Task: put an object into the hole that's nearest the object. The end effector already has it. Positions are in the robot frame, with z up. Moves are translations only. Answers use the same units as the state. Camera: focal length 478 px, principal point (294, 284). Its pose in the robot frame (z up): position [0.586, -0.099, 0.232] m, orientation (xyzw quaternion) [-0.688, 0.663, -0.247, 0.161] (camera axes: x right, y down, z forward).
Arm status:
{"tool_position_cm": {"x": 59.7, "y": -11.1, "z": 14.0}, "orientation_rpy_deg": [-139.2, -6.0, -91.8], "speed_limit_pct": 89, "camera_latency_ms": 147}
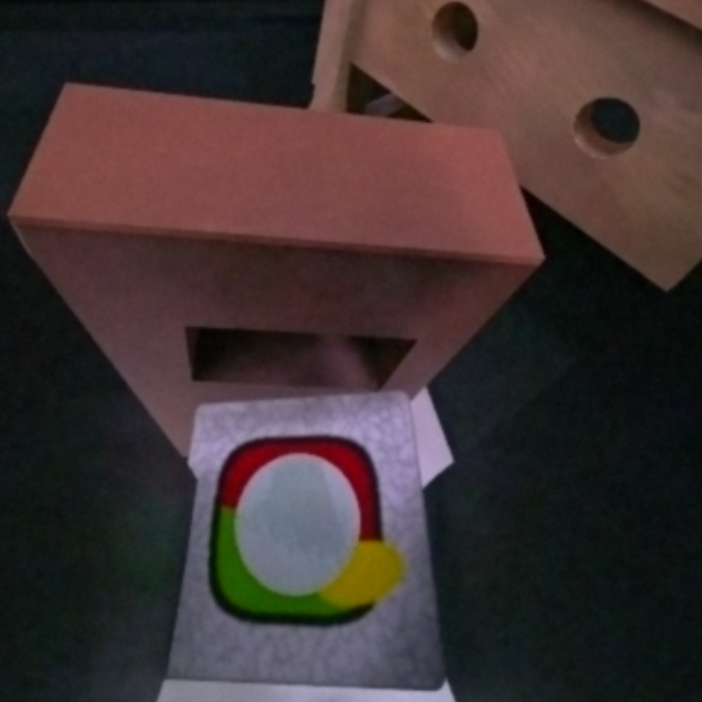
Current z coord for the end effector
14.0 cm

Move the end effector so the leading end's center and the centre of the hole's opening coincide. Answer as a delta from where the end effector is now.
{"x": 0.8, "y": 0.3, "z": 0.6}

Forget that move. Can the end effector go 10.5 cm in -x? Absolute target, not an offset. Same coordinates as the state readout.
{"x": 49.2, "y": -11.1, "z": 14.0}
